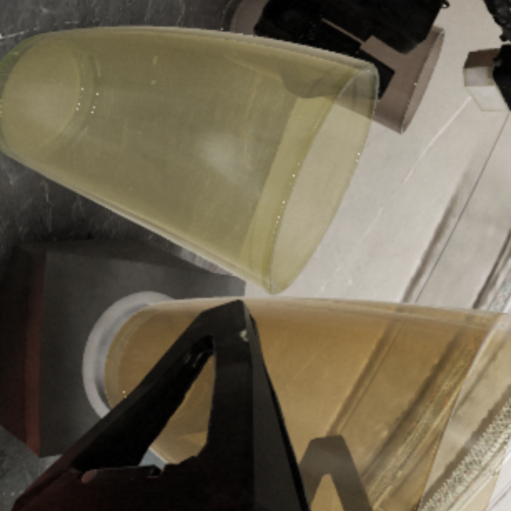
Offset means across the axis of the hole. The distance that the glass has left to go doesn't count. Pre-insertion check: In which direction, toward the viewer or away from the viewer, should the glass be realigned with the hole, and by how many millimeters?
Away from the viewer, 16.0 mm
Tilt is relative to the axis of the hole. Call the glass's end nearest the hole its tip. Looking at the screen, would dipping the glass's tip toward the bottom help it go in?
Yes
